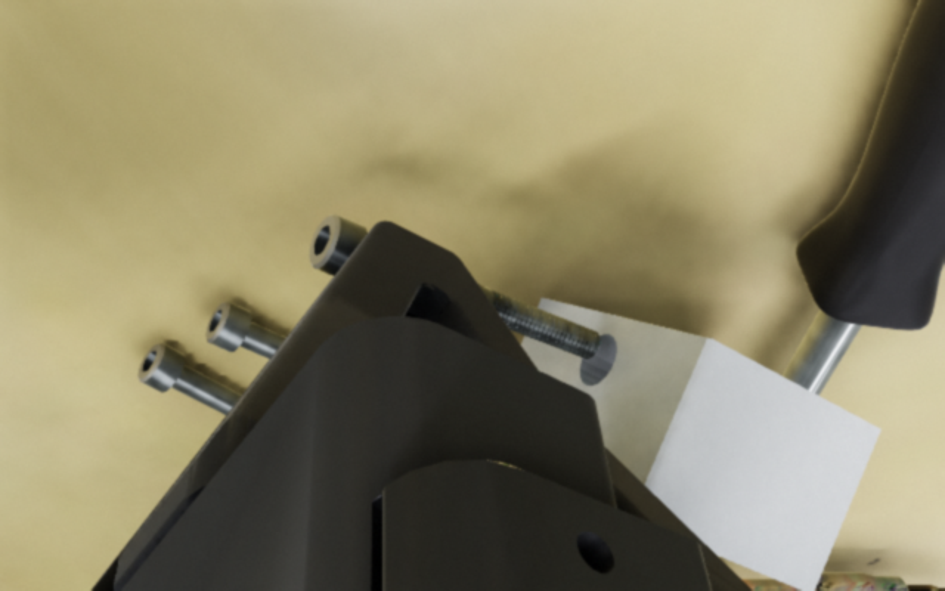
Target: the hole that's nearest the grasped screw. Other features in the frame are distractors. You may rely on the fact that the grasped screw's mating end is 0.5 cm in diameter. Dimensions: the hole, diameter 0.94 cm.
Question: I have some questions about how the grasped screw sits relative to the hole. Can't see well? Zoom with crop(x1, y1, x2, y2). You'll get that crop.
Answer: crop(480, 260, 660, 440)
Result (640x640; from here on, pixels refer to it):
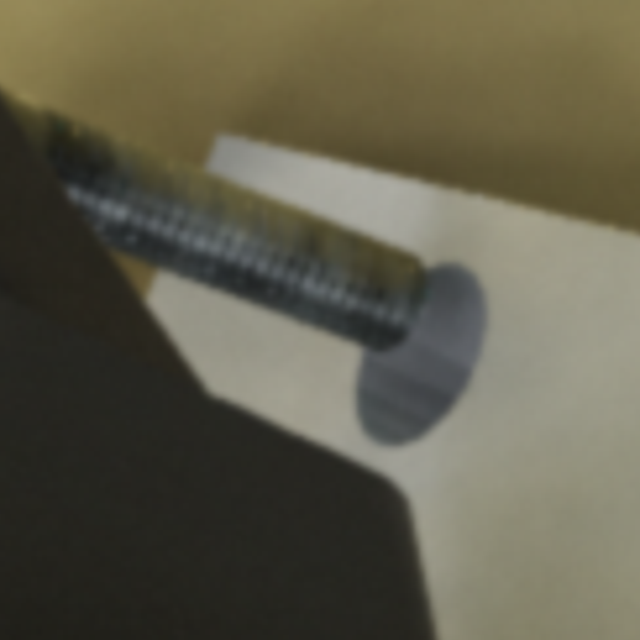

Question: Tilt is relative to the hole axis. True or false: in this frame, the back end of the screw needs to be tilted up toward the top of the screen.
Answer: True

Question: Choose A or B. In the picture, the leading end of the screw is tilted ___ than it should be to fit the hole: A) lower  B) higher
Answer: B

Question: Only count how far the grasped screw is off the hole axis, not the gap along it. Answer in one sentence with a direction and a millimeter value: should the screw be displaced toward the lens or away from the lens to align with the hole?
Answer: It should be displaced 1.6 mm toward the lens.

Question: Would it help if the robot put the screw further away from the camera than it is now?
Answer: No

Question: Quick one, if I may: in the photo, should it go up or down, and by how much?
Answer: Down, 1.7 mm

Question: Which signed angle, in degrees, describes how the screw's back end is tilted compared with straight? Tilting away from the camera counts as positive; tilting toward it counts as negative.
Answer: -5.4°

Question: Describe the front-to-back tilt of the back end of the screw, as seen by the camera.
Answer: Leaning toward the camera

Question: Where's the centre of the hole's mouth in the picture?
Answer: (419, 354)

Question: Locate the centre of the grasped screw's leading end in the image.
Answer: (399, 303)

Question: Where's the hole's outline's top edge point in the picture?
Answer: (464, 264)

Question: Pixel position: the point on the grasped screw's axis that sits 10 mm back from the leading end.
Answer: (236, 240)

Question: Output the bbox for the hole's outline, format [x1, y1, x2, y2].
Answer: [355, 263, 487, 446]

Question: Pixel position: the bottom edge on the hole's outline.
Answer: (375, 444)

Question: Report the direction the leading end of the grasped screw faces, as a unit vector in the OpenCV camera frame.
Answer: [0.80, 0.31, 0.51]

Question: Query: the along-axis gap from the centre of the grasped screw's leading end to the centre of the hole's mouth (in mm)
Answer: 1.3

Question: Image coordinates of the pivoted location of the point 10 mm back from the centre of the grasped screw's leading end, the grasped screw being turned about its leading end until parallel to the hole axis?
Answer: (233, 221)

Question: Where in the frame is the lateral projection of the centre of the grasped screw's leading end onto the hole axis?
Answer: (399, 344)

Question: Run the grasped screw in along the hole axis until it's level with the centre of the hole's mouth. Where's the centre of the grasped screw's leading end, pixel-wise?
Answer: (419, 314)
